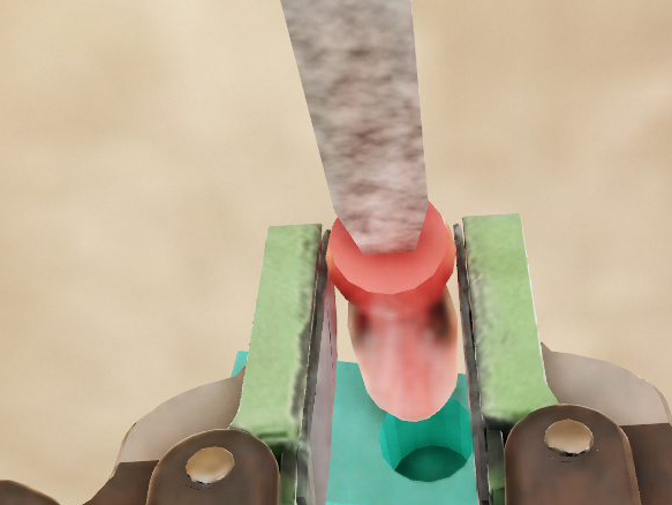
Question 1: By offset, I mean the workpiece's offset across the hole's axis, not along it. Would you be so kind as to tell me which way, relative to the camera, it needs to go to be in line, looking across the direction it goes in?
Toward the camera

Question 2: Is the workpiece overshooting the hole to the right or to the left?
left

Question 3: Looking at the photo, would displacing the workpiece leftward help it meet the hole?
No

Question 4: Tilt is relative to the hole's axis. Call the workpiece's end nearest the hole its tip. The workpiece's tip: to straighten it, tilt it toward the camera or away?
Toward, by 9.2°.

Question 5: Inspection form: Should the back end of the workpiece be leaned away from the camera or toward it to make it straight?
The back end should be leaned 9.2° away from the camera.
